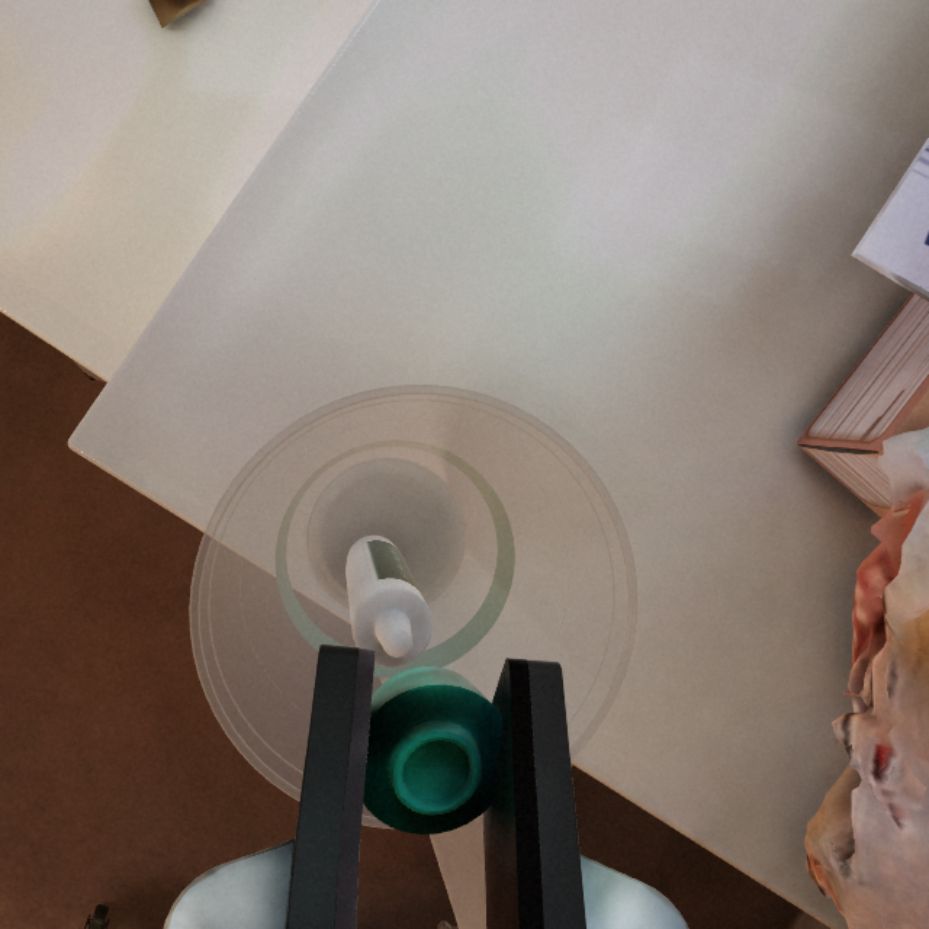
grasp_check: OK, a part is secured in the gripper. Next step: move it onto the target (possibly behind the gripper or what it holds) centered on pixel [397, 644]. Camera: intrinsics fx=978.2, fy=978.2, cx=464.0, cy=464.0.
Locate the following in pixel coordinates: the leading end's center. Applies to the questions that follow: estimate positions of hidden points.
[422, 725]
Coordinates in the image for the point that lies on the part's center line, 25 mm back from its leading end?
[436, 769]
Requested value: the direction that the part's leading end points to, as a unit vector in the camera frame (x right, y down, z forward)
[-0.11, 0.06, 0.99]
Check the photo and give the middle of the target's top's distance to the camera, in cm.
20.6 cm
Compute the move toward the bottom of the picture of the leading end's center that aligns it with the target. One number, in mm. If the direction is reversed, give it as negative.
3.8
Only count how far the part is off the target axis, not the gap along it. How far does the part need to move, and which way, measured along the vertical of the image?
3.8 mm toward the bottom
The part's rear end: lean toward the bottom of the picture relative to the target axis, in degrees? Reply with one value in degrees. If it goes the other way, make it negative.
-7
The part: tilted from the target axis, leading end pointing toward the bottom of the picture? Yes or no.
Yes
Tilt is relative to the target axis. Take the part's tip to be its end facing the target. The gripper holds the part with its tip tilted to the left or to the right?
The tip is tilted to the right.
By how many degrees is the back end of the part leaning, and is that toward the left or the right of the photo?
2°, toward the left.
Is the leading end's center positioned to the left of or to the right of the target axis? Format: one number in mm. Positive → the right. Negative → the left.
-1.2
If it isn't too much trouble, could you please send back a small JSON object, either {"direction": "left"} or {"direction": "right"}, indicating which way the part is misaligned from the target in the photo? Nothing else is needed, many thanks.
{"direction": "left"}
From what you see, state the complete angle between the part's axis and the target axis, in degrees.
7 deg
